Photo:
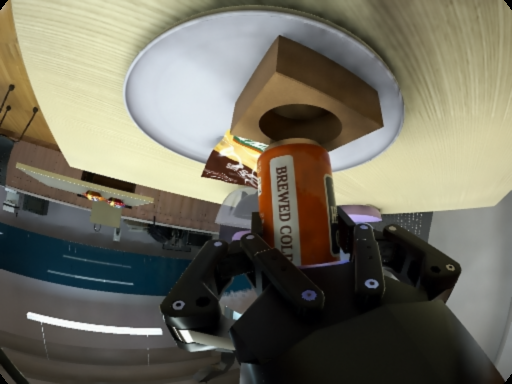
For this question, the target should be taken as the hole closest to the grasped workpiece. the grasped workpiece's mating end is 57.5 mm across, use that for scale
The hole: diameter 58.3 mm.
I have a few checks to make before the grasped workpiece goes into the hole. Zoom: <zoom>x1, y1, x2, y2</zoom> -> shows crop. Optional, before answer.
<zoom>140, 50, 400, 310</zoom>
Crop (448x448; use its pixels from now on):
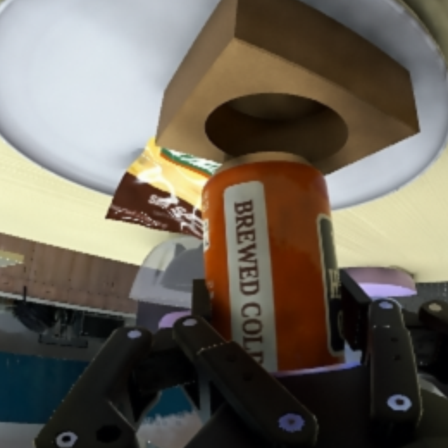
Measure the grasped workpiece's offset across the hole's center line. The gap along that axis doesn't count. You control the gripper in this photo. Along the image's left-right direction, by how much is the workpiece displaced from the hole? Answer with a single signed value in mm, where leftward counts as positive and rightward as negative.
+5.4 mm
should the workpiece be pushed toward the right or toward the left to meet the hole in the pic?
toward the right
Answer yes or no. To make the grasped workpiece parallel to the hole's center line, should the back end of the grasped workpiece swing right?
No
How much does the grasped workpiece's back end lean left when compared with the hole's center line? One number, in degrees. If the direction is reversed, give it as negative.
-9
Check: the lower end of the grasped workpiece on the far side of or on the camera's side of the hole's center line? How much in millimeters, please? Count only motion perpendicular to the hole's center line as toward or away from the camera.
Far side, 26.6 mm
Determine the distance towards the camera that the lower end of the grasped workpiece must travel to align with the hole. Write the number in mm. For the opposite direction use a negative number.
+26.6
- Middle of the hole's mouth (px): (276, 135)
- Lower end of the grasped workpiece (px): (262, 173)
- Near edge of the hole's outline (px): (279, 93)
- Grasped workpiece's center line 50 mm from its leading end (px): (272, 281)
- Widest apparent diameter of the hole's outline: 144 px
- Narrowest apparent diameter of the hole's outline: 72 px
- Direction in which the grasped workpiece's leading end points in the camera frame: [-0.05, -0.97, 0.23]
